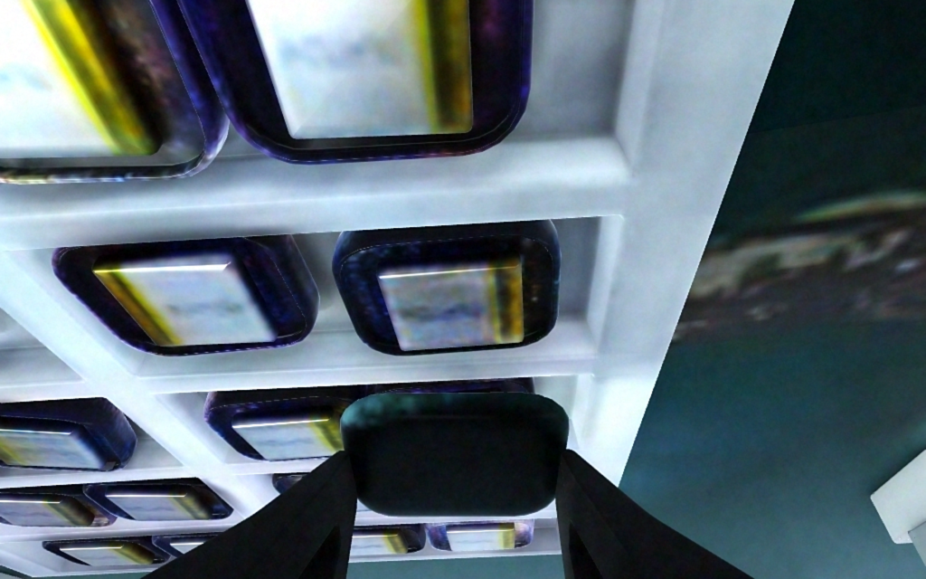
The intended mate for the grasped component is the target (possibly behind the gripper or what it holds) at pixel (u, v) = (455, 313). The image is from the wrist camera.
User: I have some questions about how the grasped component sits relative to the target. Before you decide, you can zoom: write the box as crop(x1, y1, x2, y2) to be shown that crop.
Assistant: crop(290, 149, 720, 579)
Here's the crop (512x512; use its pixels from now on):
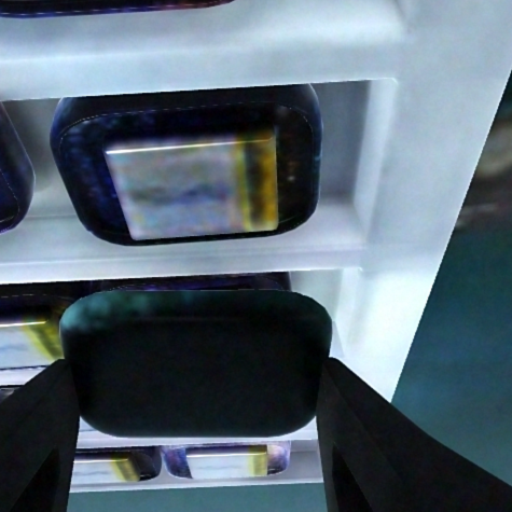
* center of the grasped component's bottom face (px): [197, 365]
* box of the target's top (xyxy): [99, 136, 279, 244]
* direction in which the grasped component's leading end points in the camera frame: [0.00, -0.58, 0.82]
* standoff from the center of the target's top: 2.3 cm
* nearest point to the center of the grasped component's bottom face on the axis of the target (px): [198, 312]
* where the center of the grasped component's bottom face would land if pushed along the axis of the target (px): [195, 255]

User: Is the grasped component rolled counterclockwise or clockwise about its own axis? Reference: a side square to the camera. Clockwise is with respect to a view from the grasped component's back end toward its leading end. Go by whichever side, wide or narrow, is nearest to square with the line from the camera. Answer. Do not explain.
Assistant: counterclockwise

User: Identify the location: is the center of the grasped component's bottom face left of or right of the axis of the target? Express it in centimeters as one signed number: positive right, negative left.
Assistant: 0.0

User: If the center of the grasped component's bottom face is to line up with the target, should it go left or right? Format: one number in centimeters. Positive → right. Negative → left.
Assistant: 0.0

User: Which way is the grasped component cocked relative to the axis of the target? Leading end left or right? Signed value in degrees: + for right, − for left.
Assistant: 1.2

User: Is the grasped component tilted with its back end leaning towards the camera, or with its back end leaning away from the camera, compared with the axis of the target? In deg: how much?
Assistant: towards, 12.9 degrees

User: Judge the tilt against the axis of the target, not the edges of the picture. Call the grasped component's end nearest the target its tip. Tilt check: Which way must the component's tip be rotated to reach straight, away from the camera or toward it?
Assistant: The tip must be rotated 12.9° toward the camera.

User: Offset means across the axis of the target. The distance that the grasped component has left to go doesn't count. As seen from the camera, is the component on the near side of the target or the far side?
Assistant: far

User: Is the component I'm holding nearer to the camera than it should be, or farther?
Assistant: It's farther than it should be.

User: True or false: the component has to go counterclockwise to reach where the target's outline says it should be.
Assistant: True.

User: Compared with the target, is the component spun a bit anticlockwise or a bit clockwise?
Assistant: clockwise
